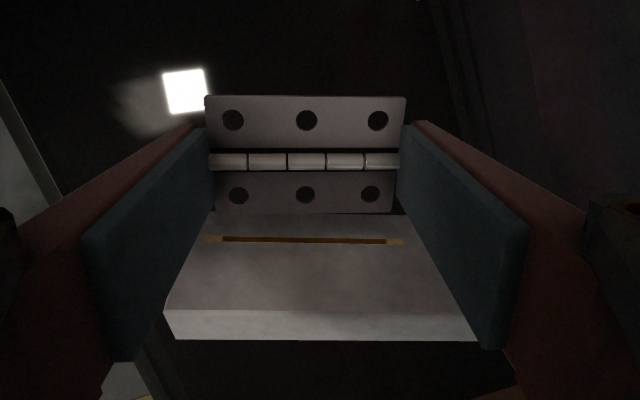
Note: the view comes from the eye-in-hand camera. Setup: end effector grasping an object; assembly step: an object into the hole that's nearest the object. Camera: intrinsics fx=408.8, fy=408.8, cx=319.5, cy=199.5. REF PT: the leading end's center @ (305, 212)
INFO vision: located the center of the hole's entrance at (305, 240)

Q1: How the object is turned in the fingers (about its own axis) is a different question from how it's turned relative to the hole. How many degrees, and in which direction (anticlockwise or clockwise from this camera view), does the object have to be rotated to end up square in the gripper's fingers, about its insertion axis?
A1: 2°, clockwise

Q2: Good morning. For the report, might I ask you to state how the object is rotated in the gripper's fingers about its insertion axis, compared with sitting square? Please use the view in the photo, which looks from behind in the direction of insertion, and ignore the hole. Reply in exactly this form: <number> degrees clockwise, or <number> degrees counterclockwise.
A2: 2 degrees counterclockwise

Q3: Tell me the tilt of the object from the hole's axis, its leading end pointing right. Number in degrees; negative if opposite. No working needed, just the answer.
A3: 1

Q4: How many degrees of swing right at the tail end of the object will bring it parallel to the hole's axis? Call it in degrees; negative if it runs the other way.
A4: 1

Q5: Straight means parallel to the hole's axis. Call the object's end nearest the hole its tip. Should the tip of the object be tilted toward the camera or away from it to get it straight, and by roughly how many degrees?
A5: Away from the camera, 17°

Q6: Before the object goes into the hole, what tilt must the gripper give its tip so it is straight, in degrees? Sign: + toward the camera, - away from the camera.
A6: -17°

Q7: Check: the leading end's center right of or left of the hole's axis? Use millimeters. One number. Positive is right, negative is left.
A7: -0.3

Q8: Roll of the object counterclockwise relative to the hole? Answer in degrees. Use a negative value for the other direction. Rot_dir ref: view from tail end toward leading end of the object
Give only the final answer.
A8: 3

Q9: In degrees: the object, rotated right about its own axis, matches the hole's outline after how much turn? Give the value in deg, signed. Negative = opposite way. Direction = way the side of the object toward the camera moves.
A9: -3

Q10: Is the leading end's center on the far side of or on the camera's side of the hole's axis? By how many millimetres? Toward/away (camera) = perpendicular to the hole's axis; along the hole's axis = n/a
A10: Far side, 0.2 mm

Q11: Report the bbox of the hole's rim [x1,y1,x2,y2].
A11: [221, 236, 387, 244]

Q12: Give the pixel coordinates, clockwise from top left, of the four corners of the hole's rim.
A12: (222, 236), (386, 239), (387, 244), (221, 241)

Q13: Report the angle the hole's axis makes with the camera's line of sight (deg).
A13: 38°

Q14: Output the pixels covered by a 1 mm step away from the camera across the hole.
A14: 2.6

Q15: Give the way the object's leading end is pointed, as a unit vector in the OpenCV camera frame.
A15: [-0.03, 0.87, 0.49]

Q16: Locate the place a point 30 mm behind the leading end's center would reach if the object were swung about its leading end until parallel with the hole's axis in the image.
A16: (307, 125)

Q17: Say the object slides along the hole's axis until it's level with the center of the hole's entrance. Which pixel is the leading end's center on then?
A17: (304, 239)

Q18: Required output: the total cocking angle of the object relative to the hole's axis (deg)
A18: 17°
